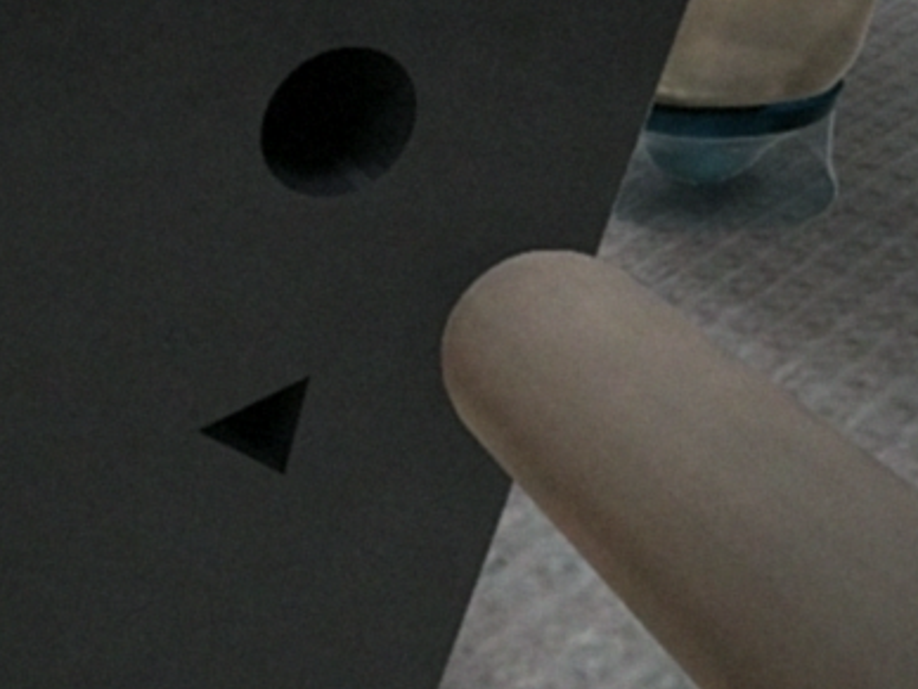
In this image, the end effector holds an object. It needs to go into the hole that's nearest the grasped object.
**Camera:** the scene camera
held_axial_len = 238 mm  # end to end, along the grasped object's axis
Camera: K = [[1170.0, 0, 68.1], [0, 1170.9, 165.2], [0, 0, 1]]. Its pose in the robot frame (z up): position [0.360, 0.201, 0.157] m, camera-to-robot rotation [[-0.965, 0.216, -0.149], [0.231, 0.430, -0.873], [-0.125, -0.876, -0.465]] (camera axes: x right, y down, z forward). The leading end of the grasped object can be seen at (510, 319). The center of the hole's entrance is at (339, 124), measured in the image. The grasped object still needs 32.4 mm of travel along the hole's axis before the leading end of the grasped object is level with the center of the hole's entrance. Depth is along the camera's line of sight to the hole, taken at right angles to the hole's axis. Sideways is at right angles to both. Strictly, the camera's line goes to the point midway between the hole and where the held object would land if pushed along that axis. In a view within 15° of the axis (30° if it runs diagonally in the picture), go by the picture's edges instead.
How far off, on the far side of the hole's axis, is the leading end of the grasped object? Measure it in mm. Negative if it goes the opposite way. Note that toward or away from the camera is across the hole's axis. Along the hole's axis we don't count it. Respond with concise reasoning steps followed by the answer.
Leading end at (510, 319), hole at (339, 124)
Gap along the axis ≈ 32.4 mm
Pushed straight in, it lands at (323, 137)
Its miss has a component of 2.4 px to the near side
Scale that way ≈ 8.47 px/mm
Offset = 2.4 / 8.47 = 0.3 mm
Answer: -0.3
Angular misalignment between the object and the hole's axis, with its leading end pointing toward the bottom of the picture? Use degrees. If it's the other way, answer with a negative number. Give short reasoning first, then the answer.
Leading end at (510, 319)
20 mm back along its center line: (707, 493)
If it were straight, that would be at (703, 507)
The difference has a component of 12.8 px toward the top of the picture
At about 17.63 px/mm, that's 12.8 / 17.63 = 0.7 mm
Its back end leans asin(0.7 / 20) = 2° that way, so its leading end points toward the bottom of the picture
Answer: 2
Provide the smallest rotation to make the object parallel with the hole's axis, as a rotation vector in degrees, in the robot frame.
[-3, 0, 0]
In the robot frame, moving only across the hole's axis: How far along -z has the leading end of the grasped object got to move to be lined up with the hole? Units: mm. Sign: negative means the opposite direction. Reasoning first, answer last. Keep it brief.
Move toward the bottom of the picture ≈ -2.0 mm, along [0.78, 0.00, -0.62]
Move to the far side ≈ 0.3 mm, along [-0.62, 0.00, -0.78]
z: -2.0 × -0.62 + 0.3 × -0.78 = 1.0 mm
Answer: -1.0
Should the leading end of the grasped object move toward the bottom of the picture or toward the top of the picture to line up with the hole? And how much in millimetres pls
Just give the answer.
up, 2.0 mm
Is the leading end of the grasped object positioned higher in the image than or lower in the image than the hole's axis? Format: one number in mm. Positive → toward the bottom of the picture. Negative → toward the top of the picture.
2.0
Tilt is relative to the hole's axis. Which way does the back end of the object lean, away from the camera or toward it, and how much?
Toward the camera, 2 degrees.
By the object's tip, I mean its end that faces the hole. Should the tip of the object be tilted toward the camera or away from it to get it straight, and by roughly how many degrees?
Toward the camera, 2°
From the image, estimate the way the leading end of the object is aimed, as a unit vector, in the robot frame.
[0.01, -1.00, -0.05]
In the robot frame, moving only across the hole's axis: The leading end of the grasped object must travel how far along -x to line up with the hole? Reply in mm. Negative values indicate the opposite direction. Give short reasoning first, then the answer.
Move toward the bottom of the picture ≈ -2.0 mm, along [0.78, 0.00, -0.62]
Move to the far side ≈ 0.3 mm, along [-0.62, 0.00, -0.78]
x: -2.0 × 0.78 + 0.3 × -0.62 = -1.7 mm
Answer: 1.7
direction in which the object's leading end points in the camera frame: [-0.23, -0.38, 0.89]
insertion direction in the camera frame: [-0.23, -0.43, 0.87]
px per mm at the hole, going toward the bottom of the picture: 10.5
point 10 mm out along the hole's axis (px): (387, 168)
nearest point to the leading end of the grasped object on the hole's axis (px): (532, 302)
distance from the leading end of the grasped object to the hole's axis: 2.0 mm
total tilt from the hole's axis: 3°
